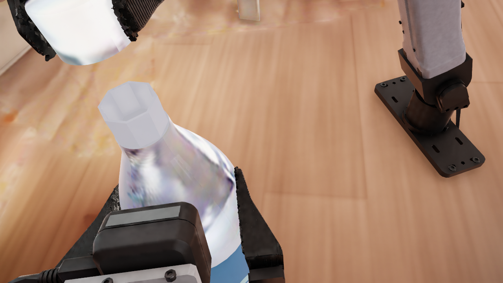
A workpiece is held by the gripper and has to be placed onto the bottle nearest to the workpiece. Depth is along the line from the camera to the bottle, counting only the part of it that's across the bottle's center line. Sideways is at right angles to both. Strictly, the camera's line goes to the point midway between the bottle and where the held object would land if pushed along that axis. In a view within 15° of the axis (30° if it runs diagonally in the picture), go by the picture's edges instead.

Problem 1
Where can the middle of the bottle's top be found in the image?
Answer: x=128, y=101

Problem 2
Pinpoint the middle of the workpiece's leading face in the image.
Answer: x=99, y=40

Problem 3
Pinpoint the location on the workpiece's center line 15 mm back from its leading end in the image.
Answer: x=79, y=8

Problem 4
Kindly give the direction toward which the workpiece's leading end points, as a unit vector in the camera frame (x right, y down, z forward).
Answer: [0.16, 0.61, 0.78]

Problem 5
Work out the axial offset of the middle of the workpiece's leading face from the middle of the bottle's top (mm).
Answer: 34.0 mm

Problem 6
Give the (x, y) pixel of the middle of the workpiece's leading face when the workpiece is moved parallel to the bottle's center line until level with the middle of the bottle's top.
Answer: x=128, y=96

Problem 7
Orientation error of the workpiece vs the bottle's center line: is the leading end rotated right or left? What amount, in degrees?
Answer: right, 3 degrees

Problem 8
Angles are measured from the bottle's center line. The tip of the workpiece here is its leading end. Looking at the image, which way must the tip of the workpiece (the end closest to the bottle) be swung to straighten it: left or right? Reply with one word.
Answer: left

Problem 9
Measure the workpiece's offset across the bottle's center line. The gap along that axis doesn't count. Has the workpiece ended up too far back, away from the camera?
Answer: Yes

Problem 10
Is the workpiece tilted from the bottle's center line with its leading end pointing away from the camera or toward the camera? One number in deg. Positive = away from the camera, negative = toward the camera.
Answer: -3

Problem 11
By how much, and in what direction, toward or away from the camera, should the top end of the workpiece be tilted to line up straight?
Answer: 3° toward the camera
